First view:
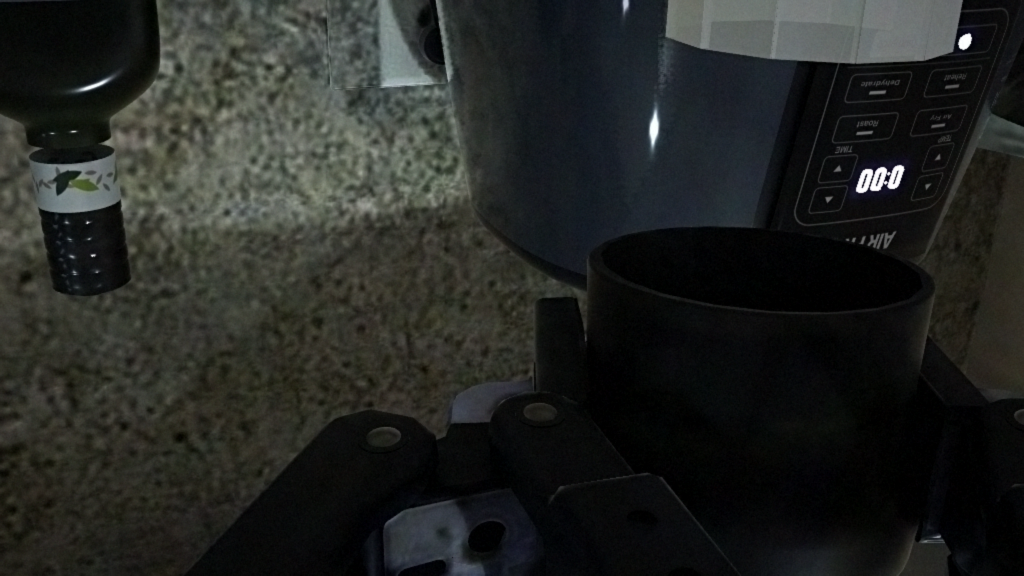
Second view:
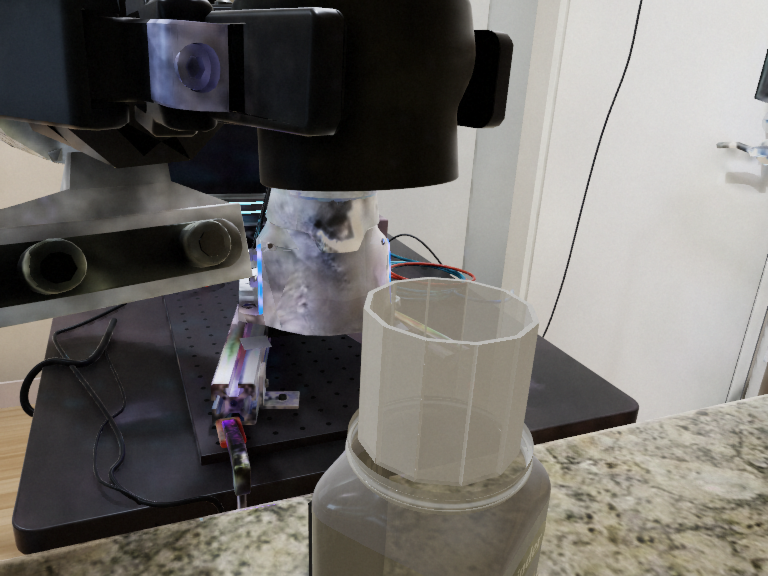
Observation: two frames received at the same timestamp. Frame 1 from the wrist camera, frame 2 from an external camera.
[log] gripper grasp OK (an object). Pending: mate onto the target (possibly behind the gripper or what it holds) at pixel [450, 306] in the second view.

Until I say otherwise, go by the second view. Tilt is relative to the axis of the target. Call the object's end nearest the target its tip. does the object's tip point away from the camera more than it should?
no
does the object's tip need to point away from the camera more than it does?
yes
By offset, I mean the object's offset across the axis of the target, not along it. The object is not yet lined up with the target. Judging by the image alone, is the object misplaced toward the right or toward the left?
Toward the left
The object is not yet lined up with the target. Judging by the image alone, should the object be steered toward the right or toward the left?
Toward the right
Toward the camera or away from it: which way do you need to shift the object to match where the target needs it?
Toward
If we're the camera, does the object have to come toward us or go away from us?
toward us
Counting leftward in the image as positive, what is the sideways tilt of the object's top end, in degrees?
4°
